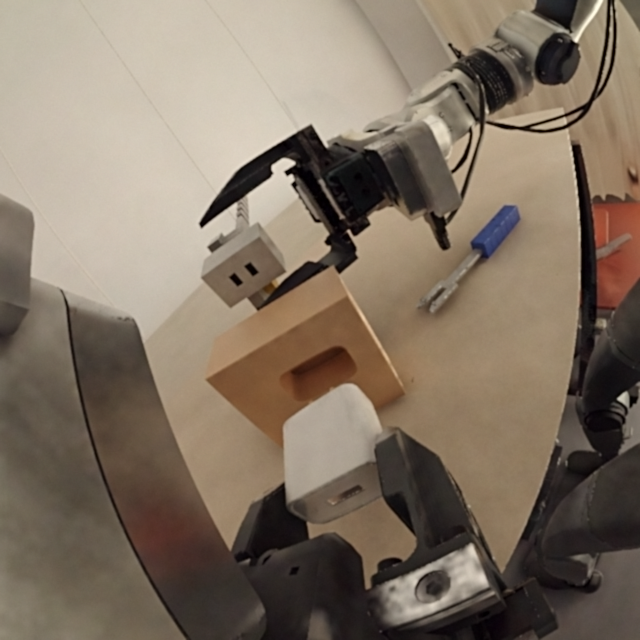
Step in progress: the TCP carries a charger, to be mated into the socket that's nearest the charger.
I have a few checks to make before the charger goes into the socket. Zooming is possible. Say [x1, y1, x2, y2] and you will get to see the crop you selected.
[170, 260, 460, 550]
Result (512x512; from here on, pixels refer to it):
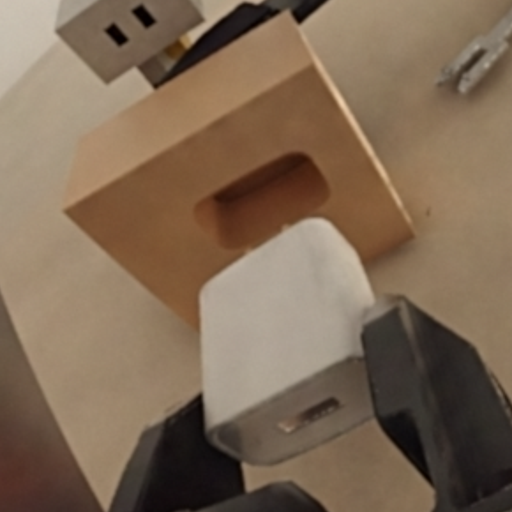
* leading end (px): [271, 241]
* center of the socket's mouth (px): [262, 203]
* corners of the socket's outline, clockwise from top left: [182, 208], [301, 142], [338, 197], [227, 256]
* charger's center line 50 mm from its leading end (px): [299, 379]
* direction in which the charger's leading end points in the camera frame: [-0.11, -0.39, 0.91]
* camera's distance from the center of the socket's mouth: 18.0 cm
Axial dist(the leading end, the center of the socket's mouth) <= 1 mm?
no
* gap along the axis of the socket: 0.023 m
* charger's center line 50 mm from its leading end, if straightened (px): [304, 393]
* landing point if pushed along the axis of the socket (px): [260, 191]
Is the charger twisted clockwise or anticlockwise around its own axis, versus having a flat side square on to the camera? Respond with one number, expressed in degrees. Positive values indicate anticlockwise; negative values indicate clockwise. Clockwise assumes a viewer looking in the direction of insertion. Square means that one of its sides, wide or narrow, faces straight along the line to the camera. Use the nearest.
27
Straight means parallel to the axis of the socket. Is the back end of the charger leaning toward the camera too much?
Yes
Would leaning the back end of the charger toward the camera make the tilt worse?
Yes
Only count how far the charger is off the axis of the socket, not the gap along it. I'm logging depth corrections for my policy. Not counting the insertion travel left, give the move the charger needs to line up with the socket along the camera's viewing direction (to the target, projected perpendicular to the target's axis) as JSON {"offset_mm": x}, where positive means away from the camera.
{"offset_mm": 5}
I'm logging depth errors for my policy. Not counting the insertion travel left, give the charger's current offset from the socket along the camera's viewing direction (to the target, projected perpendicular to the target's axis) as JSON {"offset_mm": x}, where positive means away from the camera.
{"offset_mm": -5}
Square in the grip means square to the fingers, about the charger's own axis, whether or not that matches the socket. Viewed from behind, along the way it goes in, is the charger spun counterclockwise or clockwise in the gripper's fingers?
counterclockwise
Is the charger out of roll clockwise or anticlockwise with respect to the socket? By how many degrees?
anticlockwise, 5 deg
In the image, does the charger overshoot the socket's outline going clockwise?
No.
